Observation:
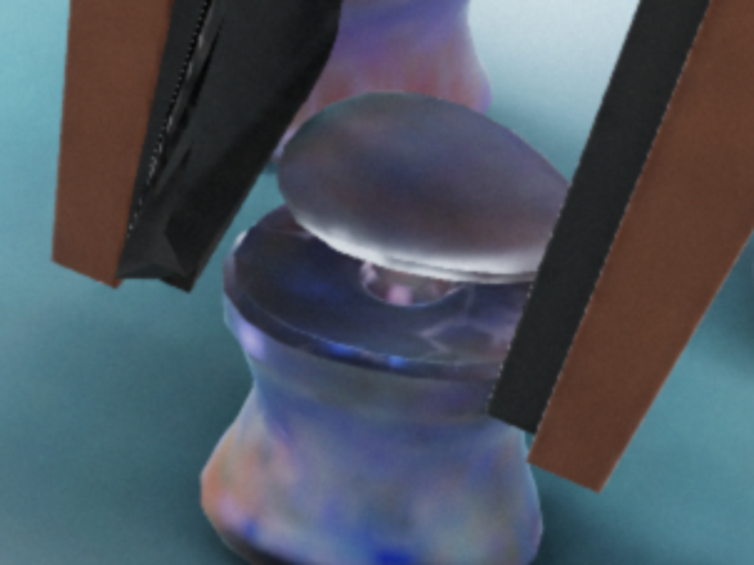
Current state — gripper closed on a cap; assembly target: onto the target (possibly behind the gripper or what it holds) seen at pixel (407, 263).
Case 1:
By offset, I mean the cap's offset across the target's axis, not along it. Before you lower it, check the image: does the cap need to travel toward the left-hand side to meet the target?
Yes
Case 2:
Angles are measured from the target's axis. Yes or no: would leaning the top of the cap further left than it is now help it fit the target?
yes
